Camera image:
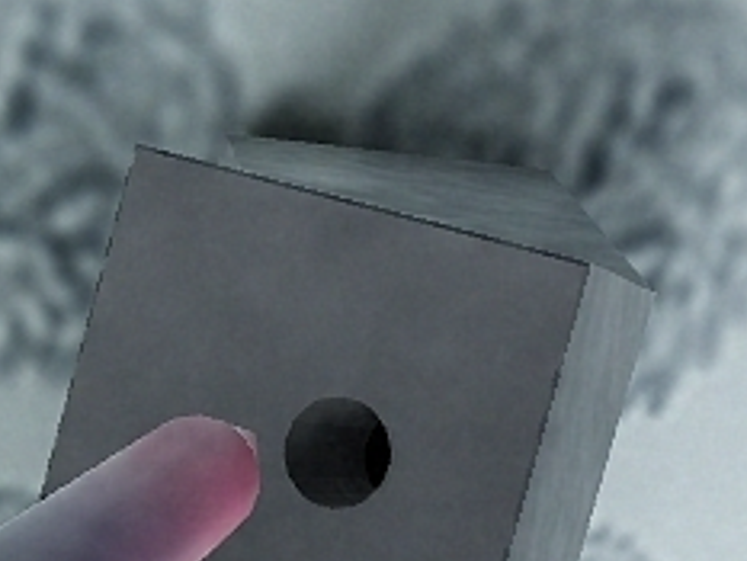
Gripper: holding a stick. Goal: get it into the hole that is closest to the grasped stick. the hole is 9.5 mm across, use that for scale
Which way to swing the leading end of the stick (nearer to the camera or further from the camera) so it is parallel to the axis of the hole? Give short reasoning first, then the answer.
Leading end at (244,442)
30 mm back along its center line: (149,514)
If it were straight, that would be at (84,430)
The difference has a component of 66.7 px nearer to the camera
At about 14.42 px/mm, that's 66.7 / 14.42 = 4.6 mm
Its tail end leans asin(4.6 / 30) = 9° that way, so its leading end points further from the camera
Answer: Nearer
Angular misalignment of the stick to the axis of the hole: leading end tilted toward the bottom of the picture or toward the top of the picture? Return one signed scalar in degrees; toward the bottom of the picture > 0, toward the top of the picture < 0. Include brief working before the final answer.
Leading end at (244,442)
30 mm back along its center line: (149,514)
If it were straight, that would be at (84,430)
The difference has a component of 79.1 px toward the bottom of the picture
At about 15.64 px/mm, that's 79.1 / 15.64 = 5.1 mm
Its tail end leans asin(5.1 / 30) = 10° that way, so its leading end points toward the top of the picture
Answer: -10
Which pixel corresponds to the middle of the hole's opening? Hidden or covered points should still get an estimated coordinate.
(336,452)
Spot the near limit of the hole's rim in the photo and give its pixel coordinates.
(390,456)
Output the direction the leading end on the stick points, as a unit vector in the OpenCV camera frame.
[0.19, -0.14, 0.97]
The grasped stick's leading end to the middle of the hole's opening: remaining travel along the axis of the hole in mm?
22.6 mm
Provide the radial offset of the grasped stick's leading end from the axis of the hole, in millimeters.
0.3
